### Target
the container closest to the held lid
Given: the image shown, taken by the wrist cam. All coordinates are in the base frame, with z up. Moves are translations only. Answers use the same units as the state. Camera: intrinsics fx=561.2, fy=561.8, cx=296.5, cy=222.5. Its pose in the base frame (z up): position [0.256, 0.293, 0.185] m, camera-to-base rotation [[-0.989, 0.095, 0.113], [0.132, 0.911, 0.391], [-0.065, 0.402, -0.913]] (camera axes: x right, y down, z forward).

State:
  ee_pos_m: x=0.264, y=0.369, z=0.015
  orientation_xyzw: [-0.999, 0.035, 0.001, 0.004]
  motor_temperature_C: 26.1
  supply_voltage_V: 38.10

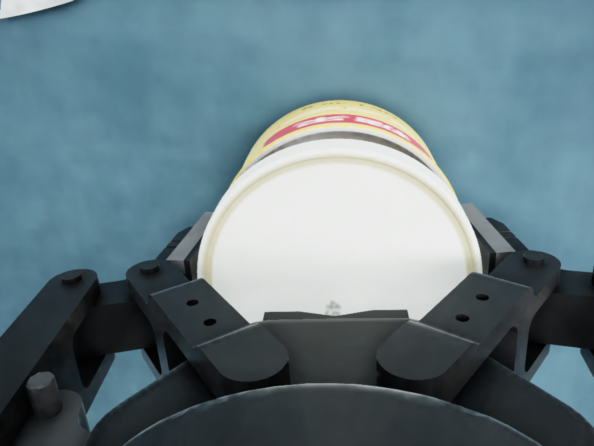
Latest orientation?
[-0.999, 0.035, 0.001, 0.004]
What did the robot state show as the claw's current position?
x=0.264, y=0.369, z=0.015
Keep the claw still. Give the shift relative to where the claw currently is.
x=0.000, y=0.000, z=0.000
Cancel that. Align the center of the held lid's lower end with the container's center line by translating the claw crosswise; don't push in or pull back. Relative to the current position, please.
x=-0.001, y=-0.003, z=0.000
